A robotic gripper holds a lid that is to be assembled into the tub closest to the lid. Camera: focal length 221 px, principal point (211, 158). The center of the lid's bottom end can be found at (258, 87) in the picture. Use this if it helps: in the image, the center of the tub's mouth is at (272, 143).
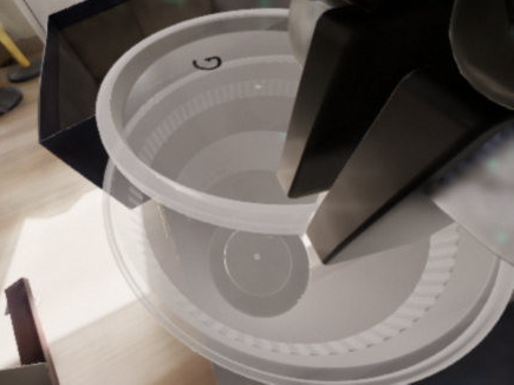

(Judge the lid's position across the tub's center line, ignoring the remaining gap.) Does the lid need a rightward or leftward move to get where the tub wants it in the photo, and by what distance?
Rightward, 6.5 mm
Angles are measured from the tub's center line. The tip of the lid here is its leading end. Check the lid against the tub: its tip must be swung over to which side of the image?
Right
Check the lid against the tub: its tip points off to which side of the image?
Left
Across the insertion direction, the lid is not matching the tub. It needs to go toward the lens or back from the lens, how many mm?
Toward the lens, 22.9 mm.
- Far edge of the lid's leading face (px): (264, 30)
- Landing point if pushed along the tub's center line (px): (257, 101)
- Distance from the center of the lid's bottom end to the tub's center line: 23.8 mm
